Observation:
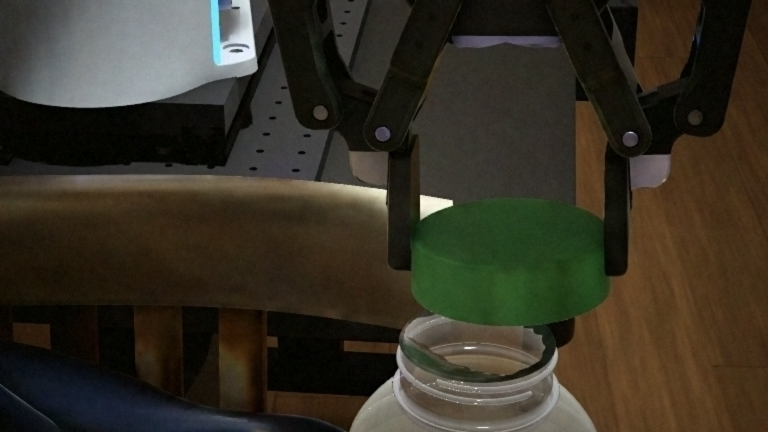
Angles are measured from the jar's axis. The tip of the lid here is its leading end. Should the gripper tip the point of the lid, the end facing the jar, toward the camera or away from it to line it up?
Away from it
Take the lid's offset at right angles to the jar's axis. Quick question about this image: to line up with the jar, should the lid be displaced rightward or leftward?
It should be displaced leftward.
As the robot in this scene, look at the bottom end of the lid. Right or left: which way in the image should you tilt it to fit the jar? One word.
left
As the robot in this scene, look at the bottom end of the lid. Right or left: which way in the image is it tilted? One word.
right
